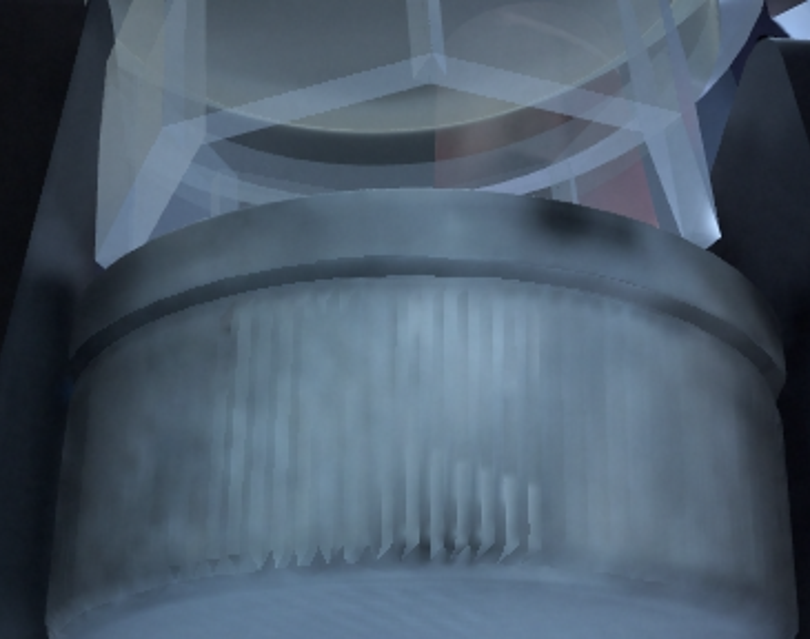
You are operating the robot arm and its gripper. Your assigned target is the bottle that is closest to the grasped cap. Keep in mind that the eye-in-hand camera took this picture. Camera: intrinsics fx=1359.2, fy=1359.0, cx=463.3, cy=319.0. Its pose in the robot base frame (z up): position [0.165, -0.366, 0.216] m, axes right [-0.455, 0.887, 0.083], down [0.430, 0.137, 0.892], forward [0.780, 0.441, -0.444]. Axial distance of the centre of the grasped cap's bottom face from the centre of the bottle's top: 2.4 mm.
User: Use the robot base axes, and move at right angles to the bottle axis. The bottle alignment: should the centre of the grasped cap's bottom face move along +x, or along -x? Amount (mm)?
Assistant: -x, 5.5 mm
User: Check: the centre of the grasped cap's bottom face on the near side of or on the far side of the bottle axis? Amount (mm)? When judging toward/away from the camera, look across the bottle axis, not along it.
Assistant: Far side, 6.2 mm
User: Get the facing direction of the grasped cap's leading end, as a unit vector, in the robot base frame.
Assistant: [-0.02, 0.07, -1.00]
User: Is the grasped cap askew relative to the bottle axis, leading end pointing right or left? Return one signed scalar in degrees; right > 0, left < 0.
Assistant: 4
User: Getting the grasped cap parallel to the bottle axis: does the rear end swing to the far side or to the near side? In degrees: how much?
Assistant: Far side, 1°
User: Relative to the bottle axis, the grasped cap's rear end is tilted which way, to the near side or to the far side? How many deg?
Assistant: Near side, 1°
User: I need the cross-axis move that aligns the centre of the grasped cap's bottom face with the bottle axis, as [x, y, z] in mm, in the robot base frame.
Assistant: [-5.5, -2.9, 0.0]
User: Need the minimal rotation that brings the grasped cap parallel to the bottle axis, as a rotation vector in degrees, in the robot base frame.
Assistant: [-4, -1, 0]
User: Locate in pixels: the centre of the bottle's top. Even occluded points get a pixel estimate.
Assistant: (414, 249)
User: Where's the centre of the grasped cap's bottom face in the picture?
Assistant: (425, 374)
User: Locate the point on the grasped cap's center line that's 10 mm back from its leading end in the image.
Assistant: (423, 617)
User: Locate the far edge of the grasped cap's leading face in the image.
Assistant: (434, 494)
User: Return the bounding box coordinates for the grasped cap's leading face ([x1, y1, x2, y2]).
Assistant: [62, 183, 784, 494]
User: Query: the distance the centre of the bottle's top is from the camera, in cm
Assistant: 5.1 cm
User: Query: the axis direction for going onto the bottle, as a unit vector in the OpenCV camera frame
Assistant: [-0.08, -0.89, 0.44]
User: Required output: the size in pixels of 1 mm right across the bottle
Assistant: 26.7
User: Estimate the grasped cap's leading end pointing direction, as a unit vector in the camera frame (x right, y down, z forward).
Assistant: [-0.01, -0.89, 0.46]
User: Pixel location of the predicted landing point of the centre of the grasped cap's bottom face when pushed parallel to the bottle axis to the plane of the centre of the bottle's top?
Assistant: (421, 322)
